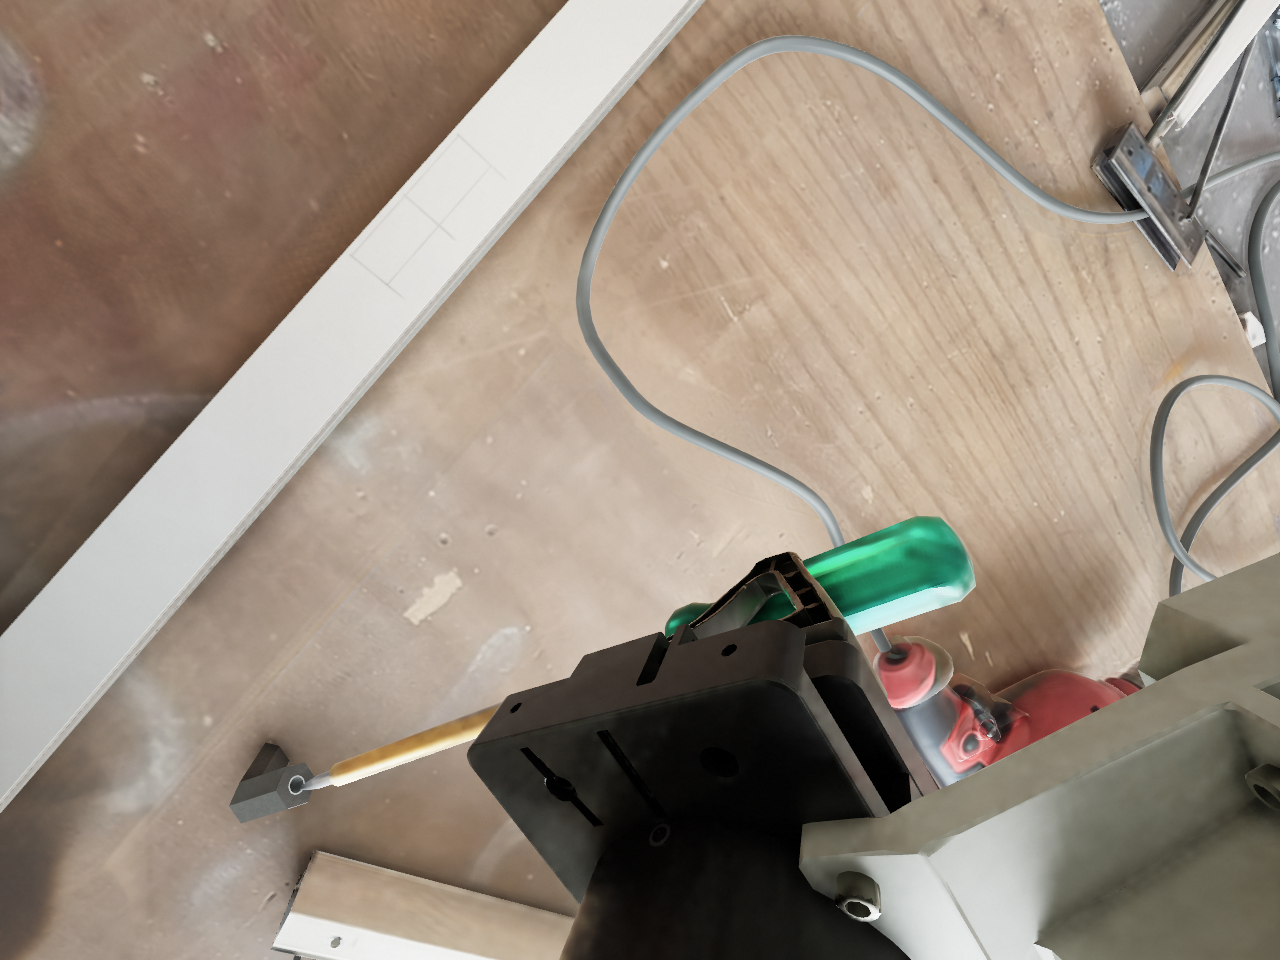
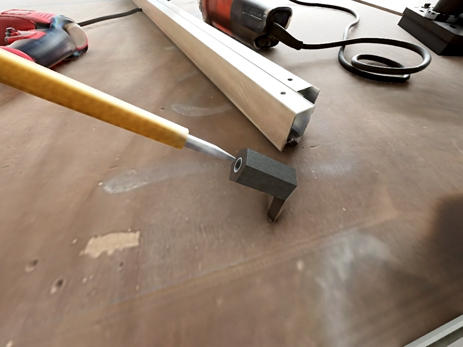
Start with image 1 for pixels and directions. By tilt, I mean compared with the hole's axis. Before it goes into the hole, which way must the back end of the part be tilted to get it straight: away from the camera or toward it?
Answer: The back end must be tilted 5° away from the camera.

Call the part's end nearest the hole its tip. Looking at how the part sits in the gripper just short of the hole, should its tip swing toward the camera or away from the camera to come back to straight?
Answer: Its tip should swing 5° toward the camera.

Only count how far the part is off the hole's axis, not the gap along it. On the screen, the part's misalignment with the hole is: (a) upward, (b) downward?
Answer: (b) downward

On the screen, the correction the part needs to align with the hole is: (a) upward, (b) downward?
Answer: (a) upward
